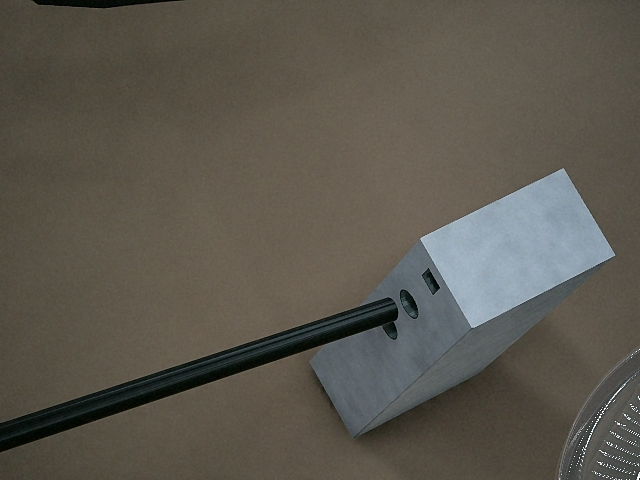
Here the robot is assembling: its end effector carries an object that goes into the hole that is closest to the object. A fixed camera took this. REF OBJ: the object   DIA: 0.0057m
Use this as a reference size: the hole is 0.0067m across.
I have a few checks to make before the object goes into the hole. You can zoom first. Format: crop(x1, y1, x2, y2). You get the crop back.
crop(280, 250, 450, 420)
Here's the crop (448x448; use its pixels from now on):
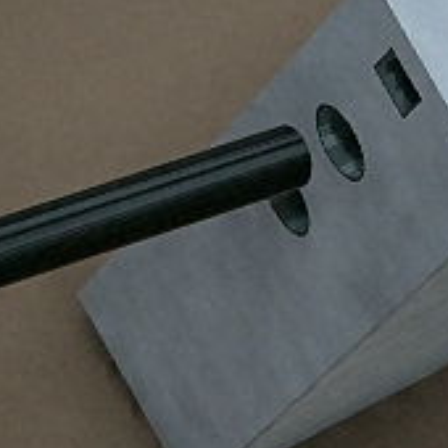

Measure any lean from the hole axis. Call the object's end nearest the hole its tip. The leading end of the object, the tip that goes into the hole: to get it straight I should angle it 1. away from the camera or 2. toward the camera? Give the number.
2

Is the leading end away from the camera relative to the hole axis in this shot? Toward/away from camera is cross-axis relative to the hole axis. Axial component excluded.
Yes

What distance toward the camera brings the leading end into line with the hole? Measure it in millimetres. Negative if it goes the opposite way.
3.0

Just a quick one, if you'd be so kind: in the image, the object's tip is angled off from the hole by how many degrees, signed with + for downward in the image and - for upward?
+6.8°

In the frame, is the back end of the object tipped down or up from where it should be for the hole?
up

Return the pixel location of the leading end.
(291, 156)

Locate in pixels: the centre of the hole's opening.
(340, 142)

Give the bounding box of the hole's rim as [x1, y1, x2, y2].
[318, 107, 362, 177]

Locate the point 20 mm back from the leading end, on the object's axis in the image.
(110, 215)

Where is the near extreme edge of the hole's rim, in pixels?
(354, 135)

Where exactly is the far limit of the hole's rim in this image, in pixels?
(326, 149)

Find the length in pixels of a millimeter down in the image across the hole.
11.4

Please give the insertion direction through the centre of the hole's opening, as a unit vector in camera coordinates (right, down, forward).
[0.83, -0.40, 0.39]

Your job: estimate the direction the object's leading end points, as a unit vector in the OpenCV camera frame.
[0.80, -0.24, 0.55]

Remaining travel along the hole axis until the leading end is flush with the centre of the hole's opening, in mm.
3.5 mm

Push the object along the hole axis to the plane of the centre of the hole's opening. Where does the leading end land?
(323, 140)
